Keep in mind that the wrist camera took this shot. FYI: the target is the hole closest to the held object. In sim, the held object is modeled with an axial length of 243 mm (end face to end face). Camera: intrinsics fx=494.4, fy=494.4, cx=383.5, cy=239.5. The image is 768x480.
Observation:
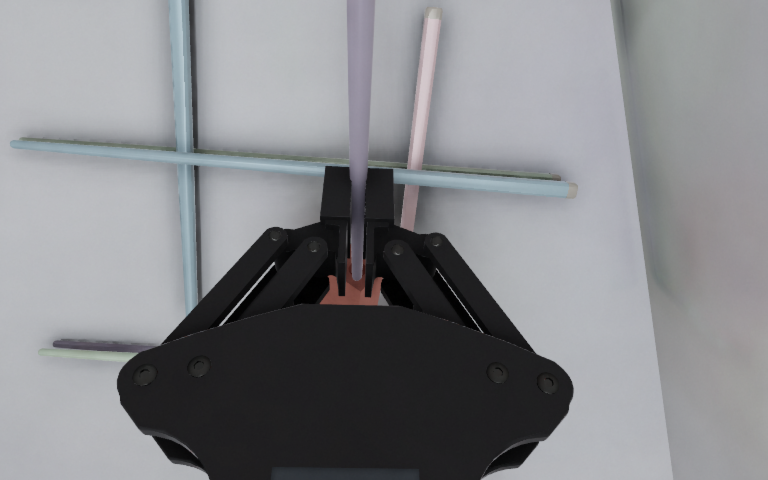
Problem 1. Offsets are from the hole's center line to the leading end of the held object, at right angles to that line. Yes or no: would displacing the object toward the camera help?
No

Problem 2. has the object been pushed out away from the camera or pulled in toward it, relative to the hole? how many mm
pulled in toward the camera, 5.4 mm

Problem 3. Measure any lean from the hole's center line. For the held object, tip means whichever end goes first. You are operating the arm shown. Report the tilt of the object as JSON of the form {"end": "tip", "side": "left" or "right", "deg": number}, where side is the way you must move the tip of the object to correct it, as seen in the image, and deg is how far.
{"end": "tip", "side": "left", "deg": 4}
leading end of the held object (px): (356, 278)
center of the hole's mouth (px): (357, 269)
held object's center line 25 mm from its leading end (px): (357, 233)
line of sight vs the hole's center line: 36°
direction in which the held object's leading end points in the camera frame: [-0.05, 0.63, 0.78]
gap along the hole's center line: 2.1 mm
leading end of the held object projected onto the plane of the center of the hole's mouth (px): (356, 281)
